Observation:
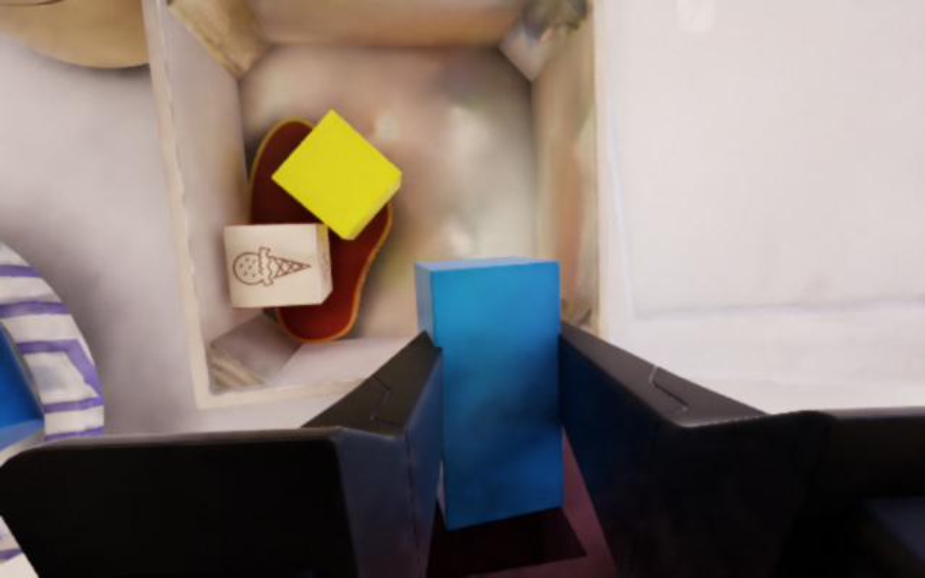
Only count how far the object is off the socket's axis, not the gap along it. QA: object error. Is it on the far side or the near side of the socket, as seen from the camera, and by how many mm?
Far side, 11.4 mm
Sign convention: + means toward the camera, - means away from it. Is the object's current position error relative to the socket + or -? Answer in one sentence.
The error is -.
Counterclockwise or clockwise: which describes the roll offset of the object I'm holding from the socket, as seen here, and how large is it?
Counterclockwise, 7°.
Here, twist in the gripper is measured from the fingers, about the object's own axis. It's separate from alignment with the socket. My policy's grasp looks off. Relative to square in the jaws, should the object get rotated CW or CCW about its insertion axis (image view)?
CW
